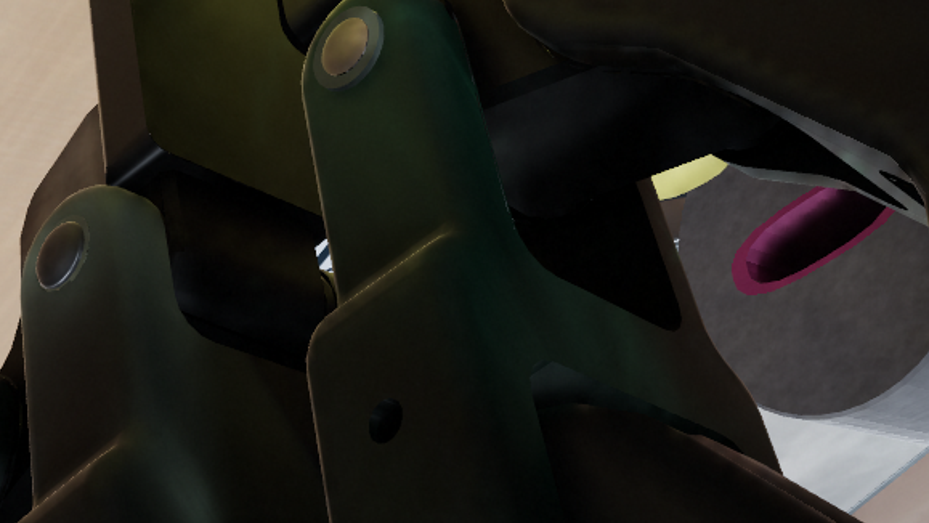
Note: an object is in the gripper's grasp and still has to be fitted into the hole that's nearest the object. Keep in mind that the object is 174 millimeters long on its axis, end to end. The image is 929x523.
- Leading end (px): (699, 178)
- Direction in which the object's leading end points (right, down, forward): [0.55, 0.46, 0.70]
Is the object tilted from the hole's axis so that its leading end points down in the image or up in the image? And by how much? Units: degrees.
Down, 9.8°
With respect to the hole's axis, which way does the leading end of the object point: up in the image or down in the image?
Down
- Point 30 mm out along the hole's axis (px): (675, 179)
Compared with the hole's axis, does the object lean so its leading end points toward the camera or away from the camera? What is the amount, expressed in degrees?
Away, 5.6°
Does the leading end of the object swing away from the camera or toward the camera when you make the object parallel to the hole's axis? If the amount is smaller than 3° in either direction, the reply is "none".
Toward
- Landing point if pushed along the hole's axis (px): (800, 213)
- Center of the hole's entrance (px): (816, 227)
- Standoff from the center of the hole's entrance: 22.2 mm
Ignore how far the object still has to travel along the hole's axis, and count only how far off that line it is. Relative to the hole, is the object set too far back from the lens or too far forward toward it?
Too far back from the lens, 3.4 mm.
